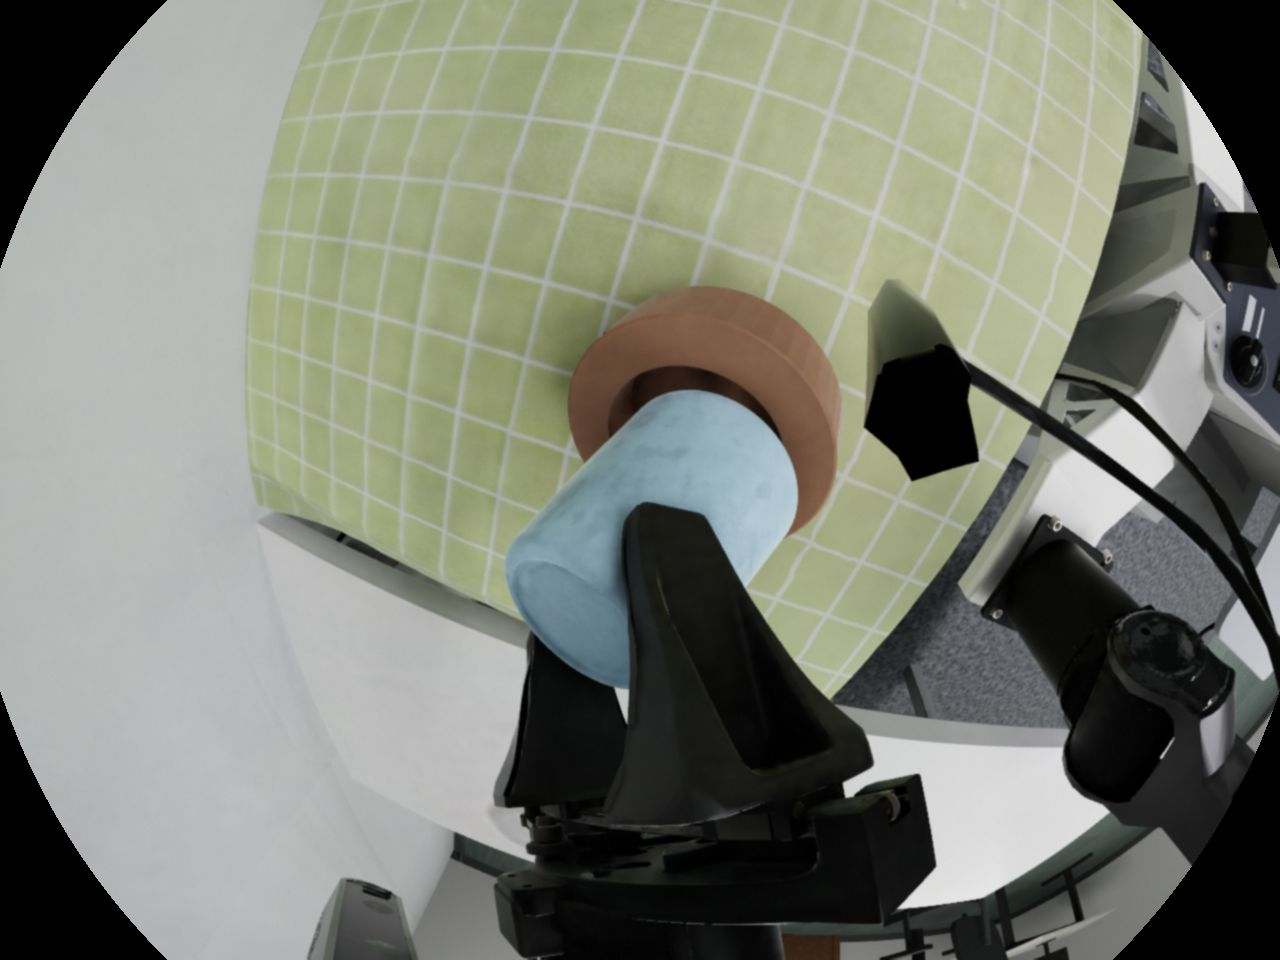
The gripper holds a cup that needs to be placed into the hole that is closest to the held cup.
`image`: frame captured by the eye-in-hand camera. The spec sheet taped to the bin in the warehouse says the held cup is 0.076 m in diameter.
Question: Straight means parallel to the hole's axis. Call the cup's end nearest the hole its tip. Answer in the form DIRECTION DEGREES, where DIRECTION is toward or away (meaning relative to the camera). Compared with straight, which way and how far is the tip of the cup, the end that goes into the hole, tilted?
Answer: away 5

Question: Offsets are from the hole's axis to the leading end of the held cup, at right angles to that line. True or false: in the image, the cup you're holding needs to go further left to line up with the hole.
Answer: True

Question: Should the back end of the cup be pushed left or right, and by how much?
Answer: Right, 10°

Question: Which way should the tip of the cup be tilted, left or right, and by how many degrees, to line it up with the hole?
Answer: Left, 10 degrees

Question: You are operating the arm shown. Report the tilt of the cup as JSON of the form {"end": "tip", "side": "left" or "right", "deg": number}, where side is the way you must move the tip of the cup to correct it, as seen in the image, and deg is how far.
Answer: {"end": "tip", "side": "left", "deg": 10}
